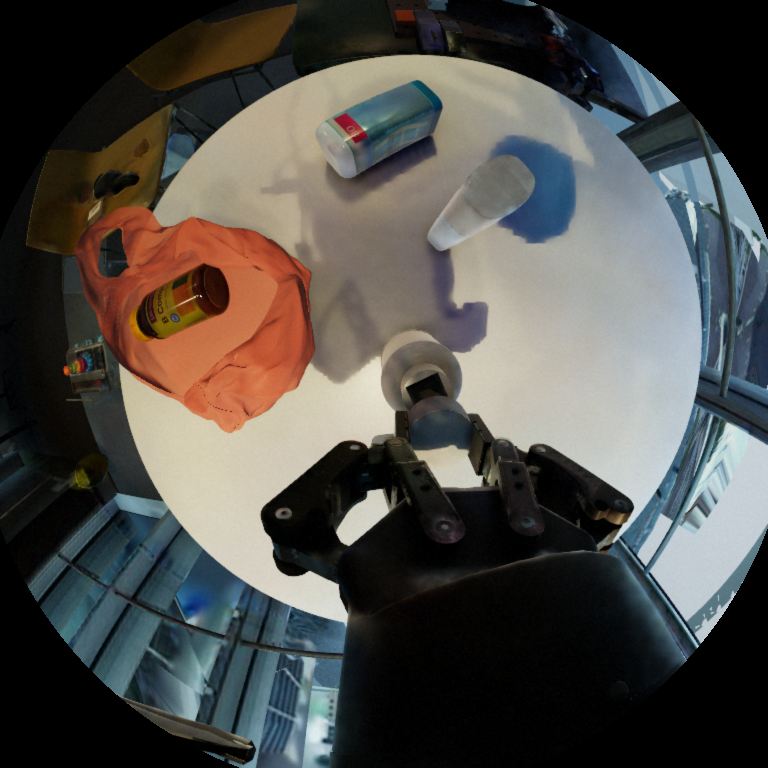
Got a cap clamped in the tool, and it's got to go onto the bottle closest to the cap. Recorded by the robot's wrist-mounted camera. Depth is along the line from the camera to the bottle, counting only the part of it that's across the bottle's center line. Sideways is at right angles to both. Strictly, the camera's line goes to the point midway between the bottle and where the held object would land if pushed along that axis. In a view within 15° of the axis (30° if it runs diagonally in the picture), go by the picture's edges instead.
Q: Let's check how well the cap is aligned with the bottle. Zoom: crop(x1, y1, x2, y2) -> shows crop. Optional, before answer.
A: crop(360, 350, 530, 520)
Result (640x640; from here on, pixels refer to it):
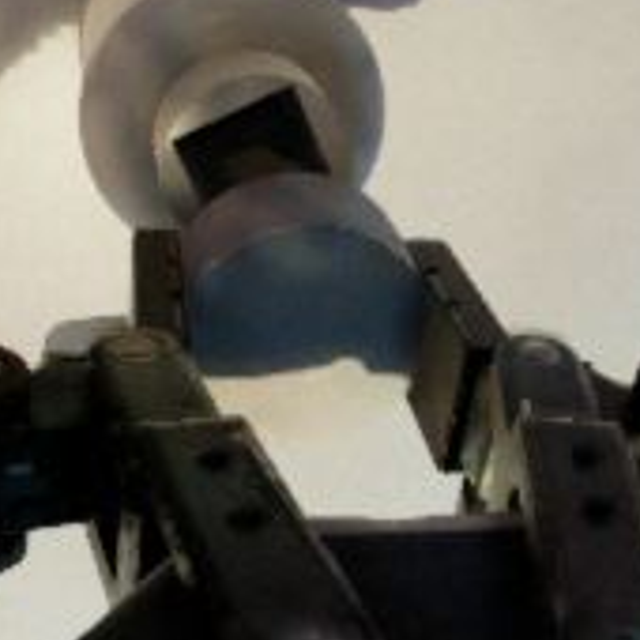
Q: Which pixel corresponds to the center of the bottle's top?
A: (257, 169)
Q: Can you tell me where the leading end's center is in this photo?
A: (288, 279)
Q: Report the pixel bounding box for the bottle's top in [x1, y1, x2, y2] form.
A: [159, 74, 353, 258]
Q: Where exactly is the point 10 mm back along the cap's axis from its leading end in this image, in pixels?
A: (296, 312)
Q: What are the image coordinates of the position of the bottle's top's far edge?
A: (292, 250)
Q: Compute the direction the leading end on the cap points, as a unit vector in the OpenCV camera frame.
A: [0.04, -0.38, 0.92]
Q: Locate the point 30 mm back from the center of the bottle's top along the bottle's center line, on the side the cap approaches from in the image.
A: (293, 246)
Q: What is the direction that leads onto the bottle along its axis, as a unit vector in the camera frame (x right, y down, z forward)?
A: [-0.01, -0.31, 0.95]
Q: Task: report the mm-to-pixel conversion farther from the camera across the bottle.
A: 5.8
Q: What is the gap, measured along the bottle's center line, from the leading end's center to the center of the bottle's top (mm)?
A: 4.0
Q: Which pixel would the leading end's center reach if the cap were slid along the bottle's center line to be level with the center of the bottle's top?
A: (283, 268)
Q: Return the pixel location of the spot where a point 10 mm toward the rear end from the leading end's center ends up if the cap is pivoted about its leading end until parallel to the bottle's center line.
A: (299, 307)
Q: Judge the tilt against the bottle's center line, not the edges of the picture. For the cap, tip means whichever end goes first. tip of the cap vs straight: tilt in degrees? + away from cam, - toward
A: -3°
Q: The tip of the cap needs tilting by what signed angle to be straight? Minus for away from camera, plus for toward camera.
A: -3°
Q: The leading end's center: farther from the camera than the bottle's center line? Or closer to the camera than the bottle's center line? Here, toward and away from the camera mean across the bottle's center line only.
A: Farther
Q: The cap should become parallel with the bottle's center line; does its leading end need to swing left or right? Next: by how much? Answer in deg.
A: 5° left
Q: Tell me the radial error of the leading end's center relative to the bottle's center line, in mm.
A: 18.4
